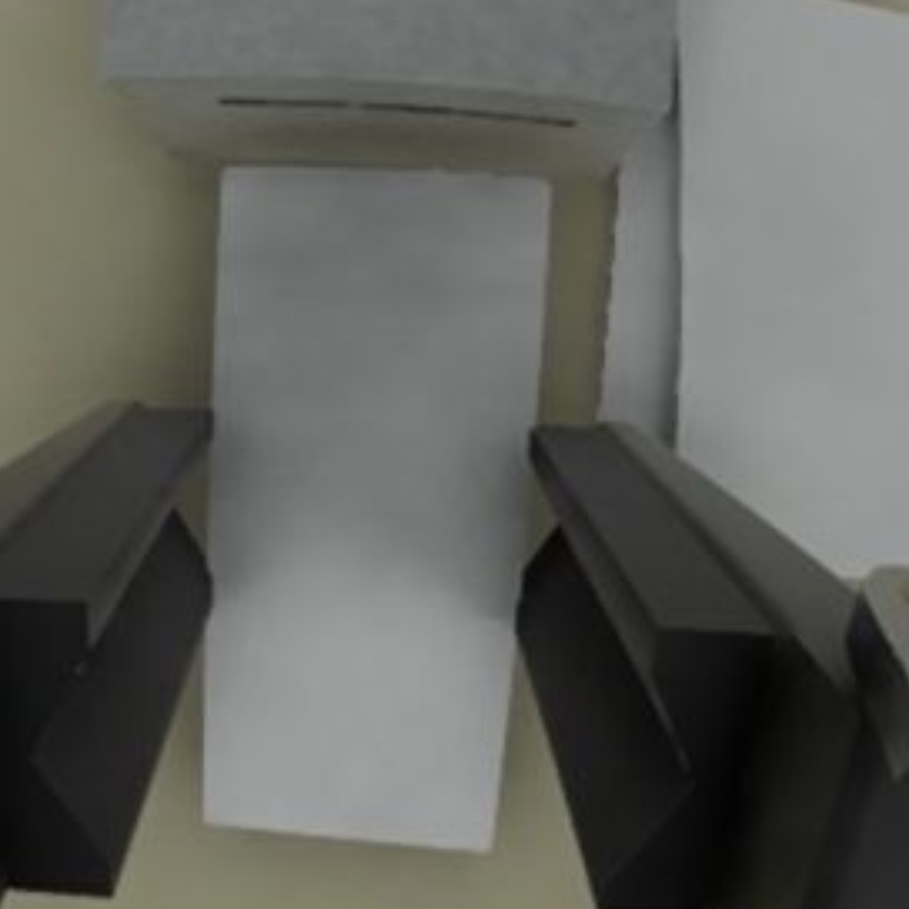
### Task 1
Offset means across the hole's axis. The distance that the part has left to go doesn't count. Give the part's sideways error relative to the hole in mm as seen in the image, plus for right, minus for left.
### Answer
-0.8 mm
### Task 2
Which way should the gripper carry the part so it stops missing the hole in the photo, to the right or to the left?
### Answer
It should carry it to the right.
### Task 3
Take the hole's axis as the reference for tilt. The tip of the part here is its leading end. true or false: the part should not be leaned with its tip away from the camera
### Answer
false
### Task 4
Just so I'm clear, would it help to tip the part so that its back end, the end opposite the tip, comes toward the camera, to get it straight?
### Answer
Yes
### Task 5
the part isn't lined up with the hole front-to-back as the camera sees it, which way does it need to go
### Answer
forward, toward the camera
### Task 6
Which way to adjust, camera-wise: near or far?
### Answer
Near.
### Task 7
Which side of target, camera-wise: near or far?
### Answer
Far.
